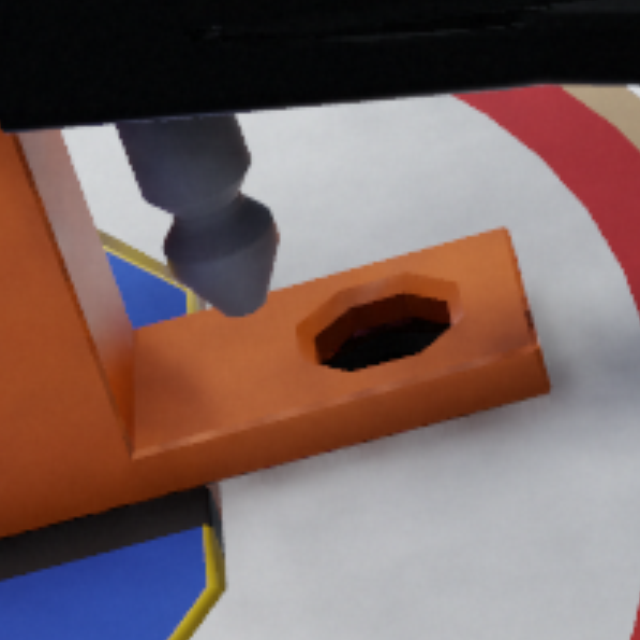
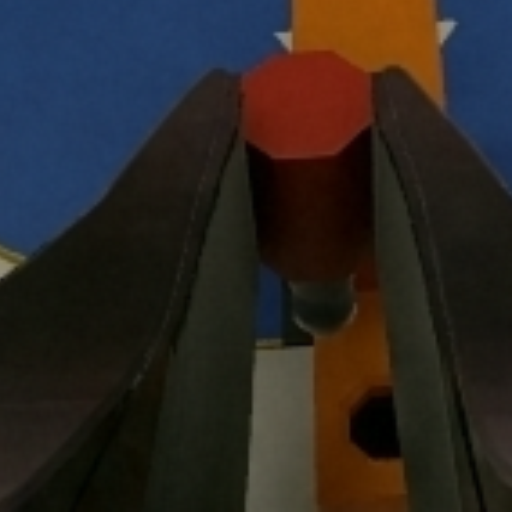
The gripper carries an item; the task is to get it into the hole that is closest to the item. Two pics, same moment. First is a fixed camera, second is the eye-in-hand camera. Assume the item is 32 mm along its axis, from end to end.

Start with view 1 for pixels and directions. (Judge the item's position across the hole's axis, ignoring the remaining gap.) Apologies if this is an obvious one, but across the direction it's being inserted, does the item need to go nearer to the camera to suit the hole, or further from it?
further

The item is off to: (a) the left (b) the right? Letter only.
a

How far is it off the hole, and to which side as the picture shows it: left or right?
7 mm to the left
